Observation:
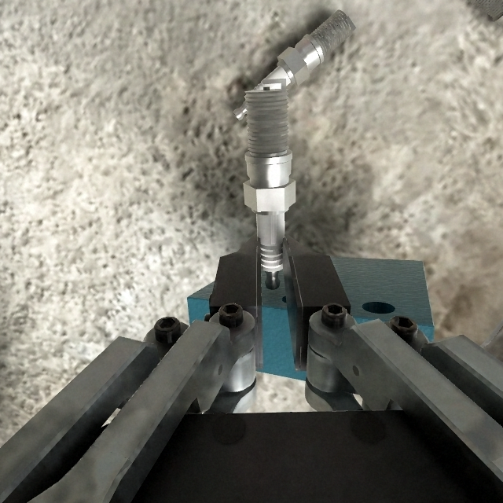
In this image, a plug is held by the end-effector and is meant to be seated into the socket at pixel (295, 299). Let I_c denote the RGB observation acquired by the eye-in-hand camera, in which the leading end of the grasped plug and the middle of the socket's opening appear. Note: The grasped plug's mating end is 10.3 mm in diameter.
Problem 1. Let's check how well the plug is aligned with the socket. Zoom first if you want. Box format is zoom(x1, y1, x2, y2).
zoom(210, 210, 360, 360)
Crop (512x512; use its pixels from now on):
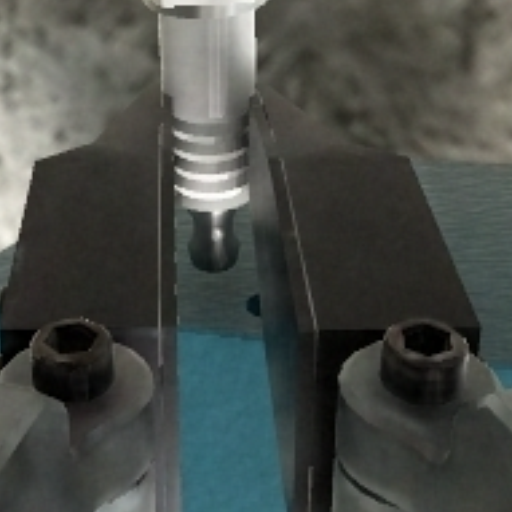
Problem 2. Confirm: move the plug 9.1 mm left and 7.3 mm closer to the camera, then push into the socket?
No. That move goes the wrong way. Swing the plug's back end 15° farther from the camera, pivoting on its leading end. Move the plug 9.1 mm right and 7.3 mm closer to the camera. Then slide it straight in.
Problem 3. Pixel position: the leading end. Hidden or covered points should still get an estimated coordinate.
(214, 259)
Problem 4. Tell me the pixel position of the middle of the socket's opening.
(293, 304)
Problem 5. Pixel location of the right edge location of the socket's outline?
(342, 303)
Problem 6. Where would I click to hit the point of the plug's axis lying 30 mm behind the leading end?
(206, 29)
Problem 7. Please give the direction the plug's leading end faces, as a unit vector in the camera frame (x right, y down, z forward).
[0.06, 0.88, 0.47]
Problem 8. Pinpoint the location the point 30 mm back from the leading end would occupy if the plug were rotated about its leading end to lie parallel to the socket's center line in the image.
(203, 11)
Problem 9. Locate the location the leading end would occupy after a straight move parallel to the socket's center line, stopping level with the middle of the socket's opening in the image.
(215, 284)
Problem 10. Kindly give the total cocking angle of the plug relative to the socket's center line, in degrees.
15°
